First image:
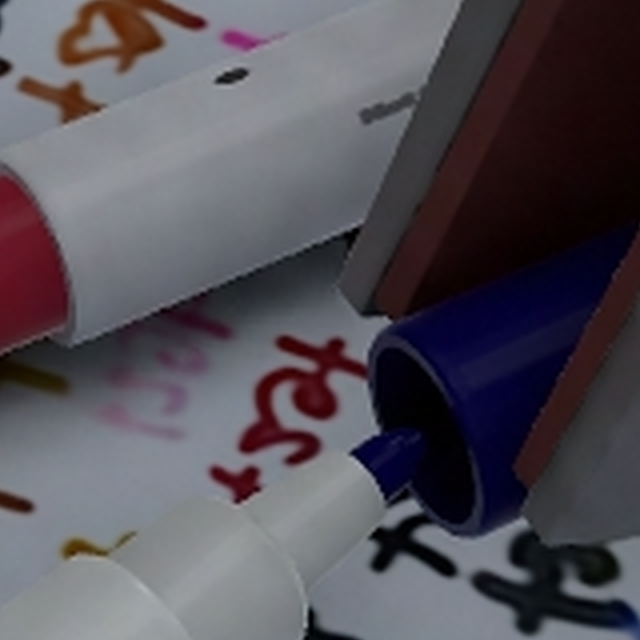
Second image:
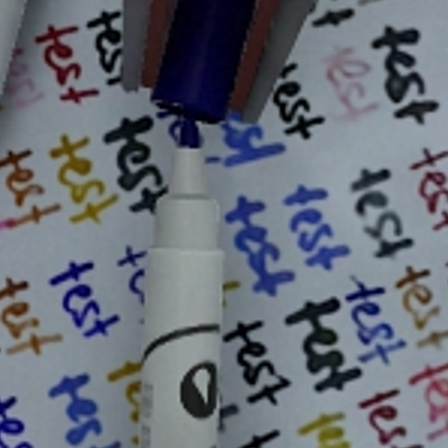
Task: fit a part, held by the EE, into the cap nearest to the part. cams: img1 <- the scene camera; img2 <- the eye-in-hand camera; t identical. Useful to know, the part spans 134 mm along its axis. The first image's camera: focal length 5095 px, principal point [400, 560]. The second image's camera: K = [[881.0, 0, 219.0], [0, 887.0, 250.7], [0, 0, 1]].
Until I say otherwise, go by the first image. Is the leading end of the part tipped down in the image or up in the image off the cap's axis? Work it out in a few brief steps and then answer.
Leading end at [425, 434]
20 mm back along its center line: [217, 591]
If it were straight, that would be at [178, 543]
The difference has a component of 59.0 px down in the image
At about 14.52 px/mm, that's 59.0 / 14.52 = 4.1 mm
Its tail end leans asin(4.1 / 20) = 12° that way, so its leading end points up in the image
Answer: Up
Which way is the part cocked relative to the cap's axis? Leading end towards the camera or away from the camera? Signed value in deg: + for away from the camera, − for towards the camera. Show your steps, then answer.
If it were straight, the part would be seen about 69° from end-on
It's seen about 63° from end-on
Its tail end leans 69 - 63 = 6° towards the camera, so its leading end points away from the camera
Answer: 6
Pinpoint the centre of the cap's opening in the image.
[424, 436]
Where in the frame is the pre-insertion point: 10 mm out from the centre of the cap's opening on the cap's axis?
[302, 490]
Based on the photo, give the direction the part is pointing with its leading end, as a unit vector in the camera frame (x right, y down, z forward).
[0.72, -0.55, 0.43]
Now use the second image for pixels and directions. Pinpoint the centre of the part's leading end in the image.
[190, 115]
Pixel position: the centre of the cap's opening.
[187, 113]
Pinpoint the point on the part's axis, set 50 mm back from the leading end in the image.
[180, 362]
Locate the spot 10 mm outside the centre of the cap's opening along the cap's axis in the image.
[174, 161]
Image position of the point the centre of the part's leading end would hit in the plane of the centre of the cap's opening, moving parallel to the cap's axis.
[190, 113]
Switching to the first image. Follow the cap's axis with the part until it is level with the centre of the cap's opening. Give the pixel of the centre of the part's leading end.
[429, 432]
